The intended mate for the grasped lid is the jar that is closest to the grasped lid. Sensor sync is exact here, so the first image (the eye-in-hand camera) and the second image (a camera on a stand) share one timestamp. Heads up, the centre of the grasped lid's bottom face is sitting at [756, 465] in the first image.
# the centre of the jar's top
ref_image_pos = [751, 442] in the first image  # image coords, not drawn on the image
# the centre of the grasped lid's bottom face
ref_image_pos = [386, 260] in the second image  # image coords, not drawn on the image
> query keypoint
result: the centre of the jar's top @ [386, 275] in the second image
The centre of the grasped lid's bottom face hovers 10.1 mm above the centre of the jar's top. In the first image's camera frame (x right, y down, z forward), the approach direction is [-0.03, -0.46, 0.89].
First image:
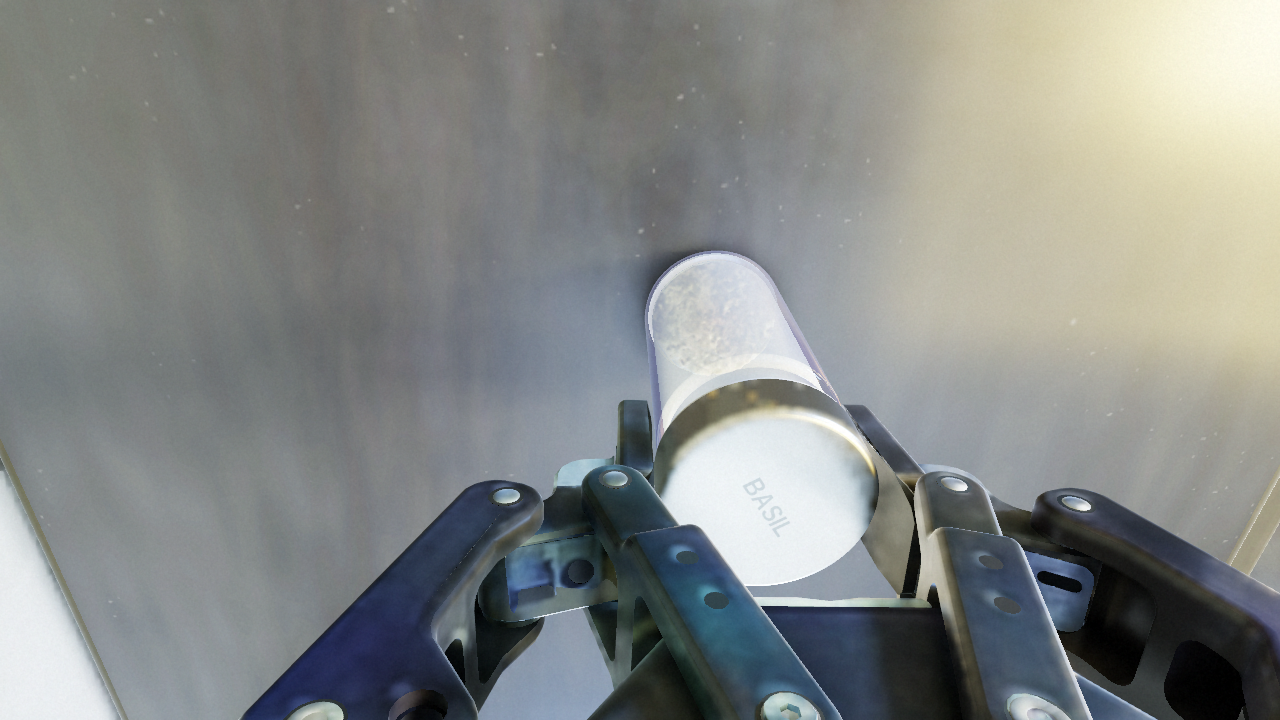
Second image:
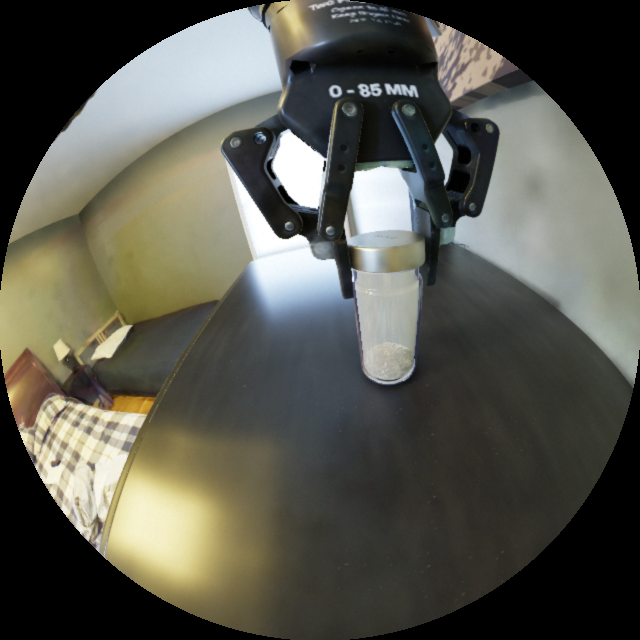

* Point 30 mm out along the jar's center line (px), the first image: [778, 530]
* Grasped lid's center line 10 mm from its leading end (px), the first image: [765, 495]
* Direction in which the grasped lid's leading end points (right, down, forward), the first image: [-0.04, -0.47, 0.88]
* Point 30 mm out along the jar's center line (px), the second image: [381, 226]
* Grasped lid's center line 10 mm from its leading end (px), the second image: [385, 243]
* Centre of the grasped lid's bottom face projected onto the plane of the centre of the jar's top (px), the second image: [388, 276]
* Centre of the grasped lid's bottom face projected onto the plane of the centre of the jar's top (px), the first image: [748, 439]
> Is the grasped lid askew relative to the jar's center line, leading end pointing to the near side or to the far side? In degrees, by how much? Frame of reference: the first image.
Near side, 1.1°
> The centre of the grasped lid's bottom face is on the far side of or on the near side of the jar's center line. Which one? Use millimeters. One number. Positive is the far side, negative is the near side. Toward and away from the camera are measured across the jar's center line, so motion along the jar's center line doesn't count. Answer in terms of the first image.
-1.1
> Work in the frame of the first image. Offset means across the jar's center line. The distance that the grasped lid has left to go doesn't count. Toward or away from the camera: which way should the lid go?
Away from the camera
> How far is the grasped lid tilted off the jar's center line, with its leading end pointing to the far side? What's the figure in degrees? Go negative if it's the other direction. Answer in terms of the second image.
-0.9
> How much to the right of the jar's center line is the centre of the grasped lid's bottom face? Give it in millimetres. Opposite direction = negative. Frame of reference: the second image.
1.0
